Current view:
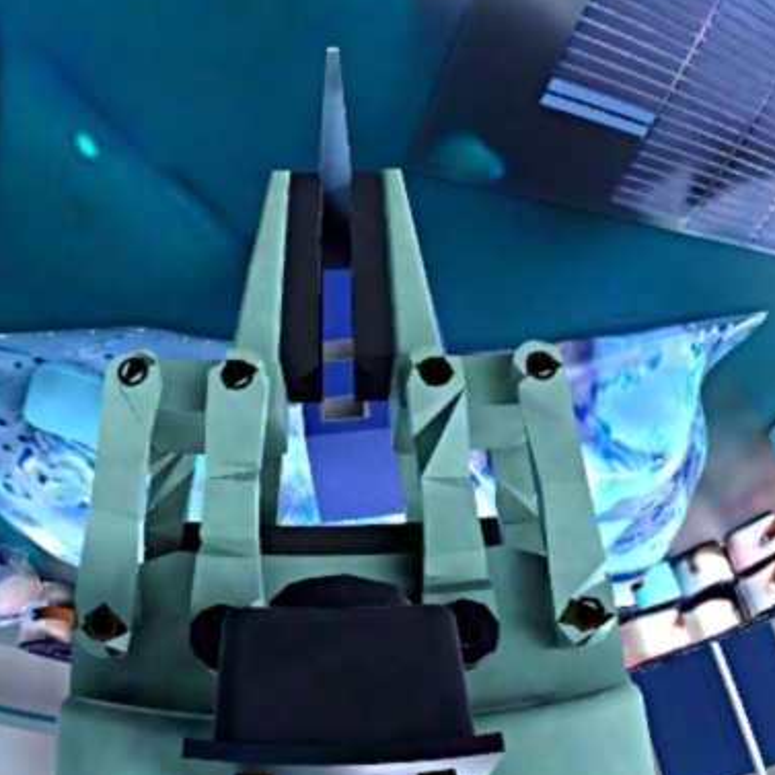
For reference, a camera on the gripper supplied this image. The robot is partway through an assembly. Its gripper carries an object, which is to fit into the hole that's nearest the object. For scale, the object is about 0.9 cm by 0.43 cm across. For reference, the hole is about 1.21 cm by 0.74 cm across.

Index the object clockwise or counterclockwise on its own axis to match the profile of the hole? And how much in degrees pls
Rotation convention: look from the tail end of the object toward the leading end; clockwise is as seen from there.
Counterclockwise, 4.8°
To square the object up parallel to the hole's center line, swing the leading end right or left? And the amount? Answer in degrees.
Right, 0.7°
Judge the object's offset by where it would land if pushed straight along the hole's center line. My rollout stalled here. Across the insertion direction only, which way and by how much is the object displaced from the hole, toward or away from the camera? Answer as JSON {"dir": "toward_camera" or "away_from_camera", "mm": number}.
{"dir": "away_from_camera", "mm": 1.7}
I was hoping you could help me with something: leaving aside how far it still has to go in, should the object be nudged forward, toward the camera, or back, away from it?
forward
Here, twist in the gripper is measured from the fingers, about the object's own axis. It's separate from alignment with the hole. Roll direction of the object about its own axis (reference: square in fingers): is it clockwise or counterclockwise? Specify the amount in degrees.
Counterclockwise, 0.6°
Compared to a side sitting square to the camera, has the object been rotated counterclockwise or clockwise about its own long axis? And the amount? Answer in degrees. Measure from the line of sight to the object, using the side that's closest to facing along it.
Clockwise, 0.5°
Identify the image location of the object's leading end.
(337, 265)
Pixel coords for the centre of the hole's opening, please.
(336, 350)
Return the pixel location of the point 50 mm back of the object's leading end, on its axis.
(333, 97)
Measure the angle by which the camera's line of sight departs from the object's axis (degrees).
47.3°
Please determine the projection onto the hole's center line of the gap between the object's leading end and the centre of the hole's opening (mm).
34.0 mm
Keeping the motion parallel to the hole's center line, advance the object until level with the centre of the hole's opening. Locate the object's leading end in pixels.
(342, 346)
